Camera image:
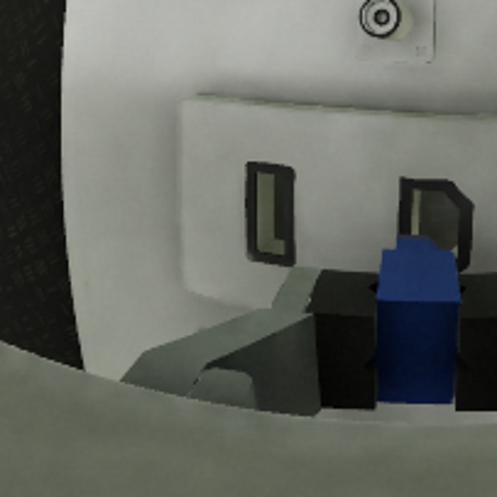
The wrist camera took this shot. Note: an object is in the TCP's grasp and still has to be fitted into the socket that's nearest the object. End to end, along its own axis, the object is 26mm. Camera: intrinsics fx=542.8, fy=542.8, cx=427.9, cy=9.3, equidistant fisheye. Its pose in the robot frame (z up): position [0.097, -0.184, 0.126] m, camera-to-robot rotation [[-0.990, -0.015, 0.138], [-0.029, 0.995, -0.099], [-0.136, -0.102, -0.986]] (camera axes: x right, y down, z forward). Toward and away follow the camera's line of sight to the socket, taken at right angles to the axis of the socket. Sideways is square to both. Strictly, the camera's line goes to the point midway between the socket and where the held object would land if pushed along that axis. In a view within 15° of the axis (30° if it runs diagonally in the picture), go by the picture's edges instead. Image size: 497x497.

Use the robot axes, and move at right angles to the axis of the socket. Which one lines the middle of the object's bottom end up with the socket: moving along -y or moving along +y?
-y

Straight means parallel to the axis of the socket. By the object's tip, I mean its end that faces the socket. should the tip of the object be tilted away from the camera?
yes

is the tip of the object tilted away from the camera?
no

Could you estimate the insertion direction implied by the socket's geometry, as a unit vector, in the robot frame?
[0.00, 0.00, -1.00]

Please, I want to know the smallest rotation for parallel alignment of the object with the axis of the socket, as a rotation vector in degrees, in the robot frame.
[9, 9, 0]

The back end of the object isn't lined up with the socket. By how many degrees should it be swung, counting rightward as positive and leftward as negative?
-11°

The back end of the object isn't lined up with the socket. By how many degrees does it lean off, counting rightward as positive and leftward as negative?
+11°

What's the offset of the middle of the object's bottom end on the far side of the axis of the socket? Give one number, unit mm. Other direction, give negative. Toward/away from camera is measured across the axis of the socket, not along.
5
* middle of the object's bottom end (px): (416, 272)
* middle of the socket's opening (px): (434, 232)
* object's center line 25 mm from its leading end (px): (416, 352)
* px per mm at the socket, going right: 4.8
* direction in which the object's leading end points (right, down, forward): [-0.02, -0.05, 1.00]
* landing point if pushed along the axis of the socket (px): (425, 251)
